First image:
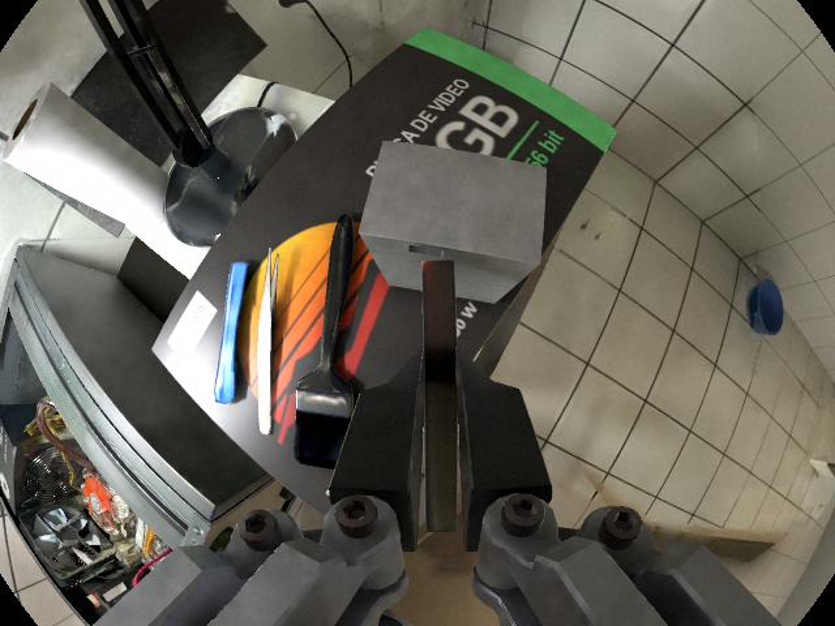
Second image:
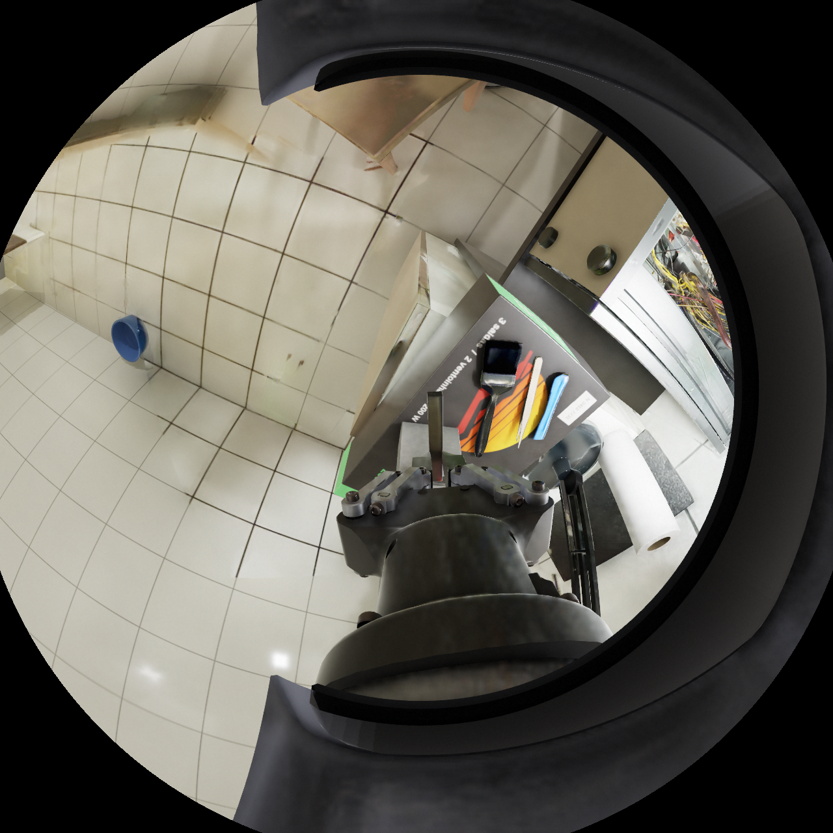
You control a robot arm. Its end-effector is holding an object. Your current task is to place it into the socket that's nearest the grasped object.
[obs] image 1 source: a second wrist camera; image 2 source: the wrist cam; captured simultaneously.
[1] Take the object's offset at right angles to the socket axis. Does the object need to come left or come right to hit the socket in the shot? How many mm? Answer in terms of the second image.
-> Right, 4.0 mm
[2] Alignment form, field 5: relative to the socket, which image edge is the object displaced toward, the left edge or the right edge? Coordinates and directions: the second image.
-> Left edge
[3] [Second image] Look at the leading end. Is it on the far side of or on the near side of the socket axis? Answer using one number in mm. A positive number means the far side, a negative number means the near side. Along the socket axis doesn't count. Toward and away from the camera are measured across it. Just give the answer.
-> -4.0
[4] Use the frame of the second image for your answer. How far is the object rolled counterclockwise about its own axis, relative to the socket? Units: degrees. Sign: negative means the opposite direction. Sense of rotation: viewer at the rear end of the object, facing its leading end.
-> 1
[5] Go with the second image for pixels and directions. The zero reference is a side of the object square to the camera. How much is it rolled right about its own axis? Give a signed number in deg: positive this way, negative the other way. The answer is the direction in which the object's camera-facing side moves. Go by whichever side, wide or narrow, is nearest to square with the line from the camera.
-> 2
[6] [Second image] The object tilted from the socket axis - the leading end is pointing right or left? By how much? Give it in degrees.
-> Right, 11 deg
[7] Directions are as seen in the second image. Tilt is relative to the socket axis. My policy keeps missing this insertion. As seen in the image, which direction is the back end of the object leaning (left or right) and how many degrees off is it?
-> Left, 11 degrees
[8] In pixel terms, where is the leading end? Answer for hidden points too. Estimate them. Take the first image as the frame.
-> (437, 262)
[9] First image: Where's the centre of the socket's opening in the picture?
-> (425, 251)
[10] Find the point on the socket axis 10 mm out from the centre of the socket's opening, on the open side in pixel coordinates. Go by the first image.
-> (419, 280)
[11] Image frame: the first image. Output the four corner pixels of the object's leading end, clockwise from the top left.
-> (421, 259), (454, 259), (453, 264), (422, 265)
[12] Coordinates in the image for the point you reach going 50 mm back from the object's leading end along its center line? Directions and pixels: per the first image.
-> (440, 422)
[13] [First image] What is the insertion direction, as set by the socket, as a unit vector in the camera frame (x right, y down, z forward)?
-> [0.18, -0.98, 0.12]
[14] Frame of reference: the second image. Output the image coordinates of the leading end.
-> (436, 478)
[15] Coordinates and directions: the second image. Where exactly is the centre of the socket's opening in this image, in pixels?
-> (440, 479)
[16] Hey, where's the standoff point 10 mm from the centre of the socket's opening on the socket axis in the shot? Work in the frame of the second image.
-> (443, 472)
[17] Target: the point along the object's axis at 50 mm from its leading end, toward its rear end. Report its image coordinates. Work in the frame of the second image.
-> (435, 435)
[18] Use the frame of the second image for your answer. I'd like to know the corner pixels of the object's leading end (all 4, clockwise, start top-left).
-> (429, 476), (441, 475), (442, 481), (430, 482)
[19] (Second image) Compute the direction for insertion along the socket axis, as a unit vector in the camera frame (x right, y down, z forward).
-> [-0.14, 0.76, 0.64]
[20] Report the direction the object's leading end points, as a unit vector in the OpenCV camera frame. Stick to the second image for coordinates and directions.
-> [0.05, 0.77, 0.64]
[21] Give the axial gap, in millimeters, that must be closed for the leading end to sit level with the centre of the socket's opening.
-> 3.8 mm
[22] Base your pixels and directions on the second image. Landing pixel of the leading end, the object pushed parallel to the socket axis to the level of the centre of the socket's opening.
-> (435, 481)
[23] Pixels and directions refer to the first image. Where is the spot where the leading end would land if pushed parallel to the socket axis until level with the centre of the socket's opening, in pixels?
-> (439, 251)
